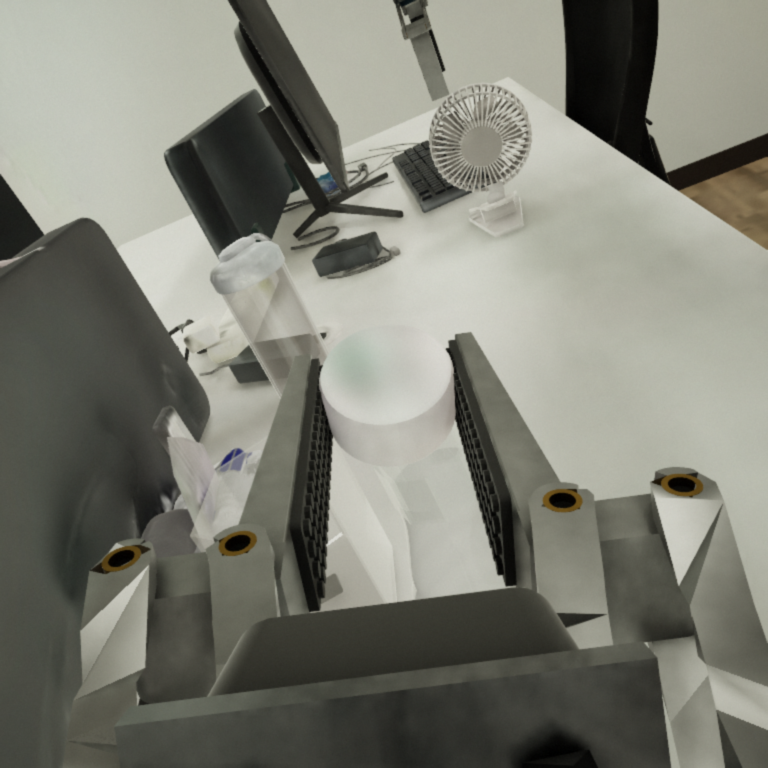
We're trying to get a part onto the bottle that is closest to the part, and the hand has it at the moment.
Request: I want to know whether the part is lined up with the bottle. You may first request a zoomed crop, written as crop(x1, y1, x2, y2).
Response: crop(280, 330, 540, 590)
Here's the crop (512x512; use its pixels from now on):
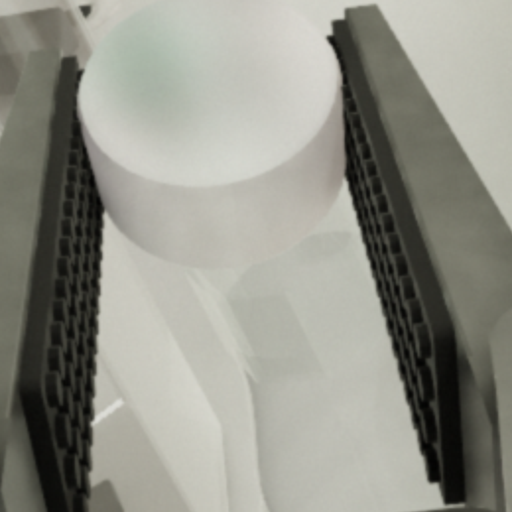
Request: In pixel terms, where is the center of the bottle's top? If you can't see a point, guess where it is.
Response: [275, 233]
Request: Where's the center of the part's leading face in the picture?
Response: [221, 171]
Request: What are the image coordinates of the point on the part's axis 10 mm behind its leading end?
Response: [214, 124]
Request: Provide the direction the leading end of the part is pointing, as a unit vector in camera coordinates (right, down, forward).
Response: [0.10, 0.64, 0.76]
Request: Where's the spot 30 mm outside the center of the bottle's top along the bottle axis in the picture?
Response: [191, 54]
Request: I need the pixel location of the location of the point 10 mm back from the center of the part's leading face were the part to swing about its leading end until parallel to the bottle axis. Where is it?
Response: [193, 111]
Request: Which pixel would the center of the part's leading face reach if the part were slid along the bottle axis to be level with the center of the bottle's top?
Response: [254, 239]
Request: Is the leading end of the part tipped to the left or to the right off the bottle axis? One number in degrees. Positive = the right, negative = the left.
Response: -10
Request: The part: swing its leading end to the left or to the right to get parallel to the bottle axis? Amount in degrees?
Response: right, 10°
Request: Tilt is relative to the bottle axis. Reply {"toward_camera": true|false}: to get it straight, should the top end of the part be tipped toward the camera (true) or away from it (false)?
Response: {"toward_camera": false}
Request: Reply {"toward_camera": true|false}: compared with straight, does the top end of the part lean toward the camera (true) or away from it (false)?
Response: {"toward_camera": true}
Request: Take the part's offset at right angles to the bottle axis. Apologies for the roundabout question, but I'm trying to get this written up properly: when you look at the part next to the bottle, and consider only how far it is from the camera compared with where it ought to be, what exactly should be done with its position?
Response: Move it closer to the camera
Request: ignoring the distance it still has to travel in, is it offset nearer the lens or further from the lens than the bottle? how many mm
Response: further from the lens, 1 mm
